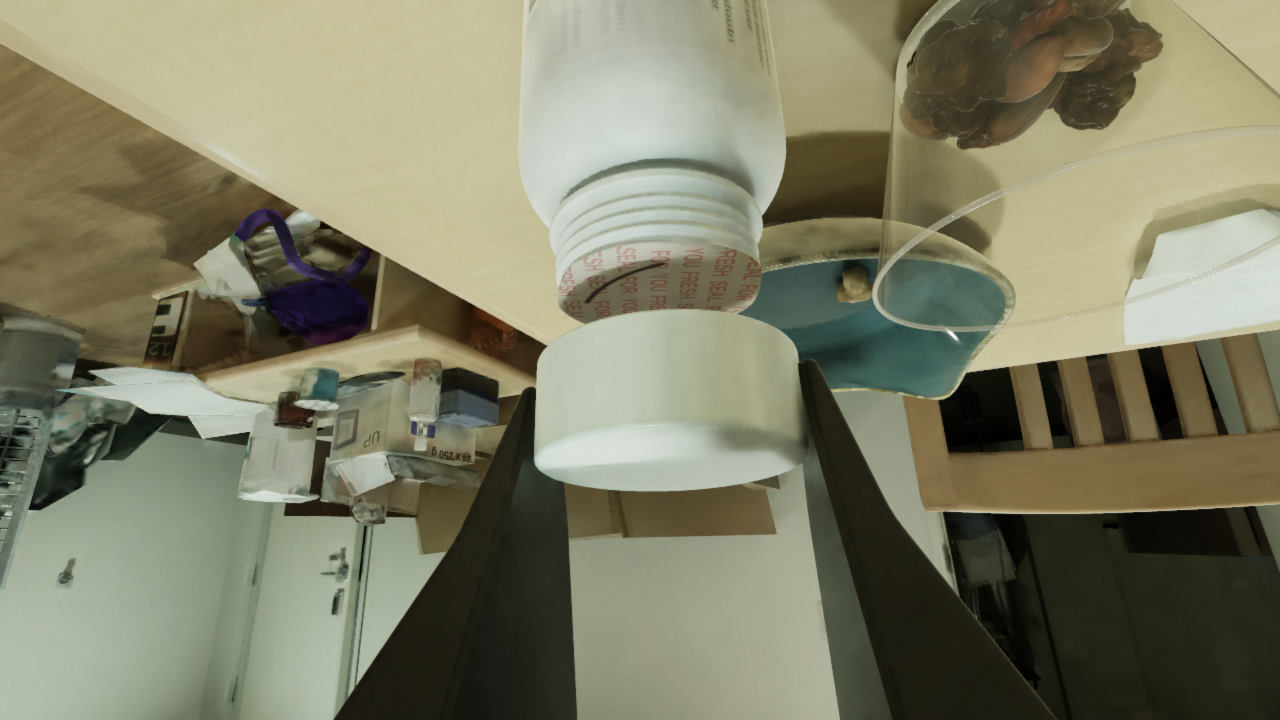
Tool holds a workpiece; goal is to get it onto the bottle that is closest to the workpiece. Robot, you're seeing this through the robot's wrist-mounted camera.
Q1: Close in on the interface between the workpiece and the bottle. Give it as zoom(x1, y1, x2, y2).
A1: zoom(430, 110, 880, 560)
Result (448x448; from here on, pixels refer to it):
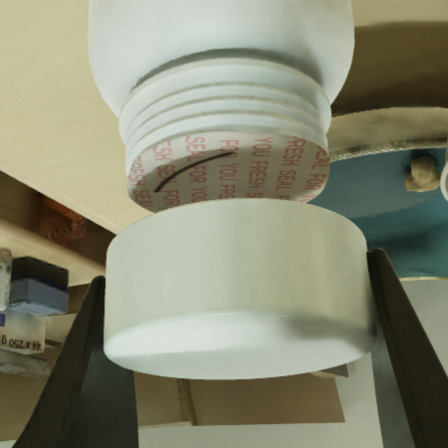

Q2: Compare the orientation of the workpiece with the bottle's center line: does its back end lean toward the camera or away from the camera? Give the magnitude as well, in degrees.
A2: Toward, 4.7°

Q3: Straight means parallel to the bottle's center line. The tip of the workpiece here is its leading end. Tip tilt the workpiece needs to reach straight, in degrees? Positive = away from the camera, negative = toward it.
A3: -4.7°

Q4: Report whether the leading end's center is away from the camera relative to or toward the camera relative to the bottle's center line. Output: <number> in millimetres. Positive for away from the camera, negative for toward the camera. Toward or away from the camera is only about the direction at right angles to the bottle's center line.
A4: 1.7

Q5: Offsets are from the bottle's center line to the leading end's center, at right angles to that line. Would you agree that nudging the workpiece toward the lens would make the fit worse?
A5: No

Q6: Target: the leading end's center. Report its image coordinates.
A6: (235, 258)

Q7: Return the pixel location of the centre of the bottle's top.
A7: (229, 186)

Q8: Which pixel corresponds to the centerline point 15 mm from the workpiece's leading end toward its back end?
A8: (239, 342)

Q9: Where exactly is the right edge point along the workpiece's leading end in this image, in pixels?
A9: (363, 252)

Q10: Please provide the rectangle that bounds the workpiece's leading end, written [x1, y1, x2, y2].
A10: [106, 197, 364, 298]

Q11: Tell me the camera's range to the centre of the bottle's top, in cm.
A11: 10.4 cm

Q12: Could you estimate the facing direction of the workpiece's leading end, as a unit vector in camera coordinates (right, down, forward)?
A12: [-0.03, -0.92, 0.40]

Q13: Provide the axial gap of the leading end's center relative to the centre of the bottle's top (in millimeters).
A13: 13.0 mm

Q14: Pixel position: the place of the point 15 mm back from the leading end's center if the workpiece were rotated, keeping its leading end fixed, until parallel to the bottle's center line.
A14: (240, 344)

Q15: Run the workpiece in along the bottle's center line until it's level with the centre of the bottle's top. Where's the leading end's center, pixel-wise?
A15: (231, 190)
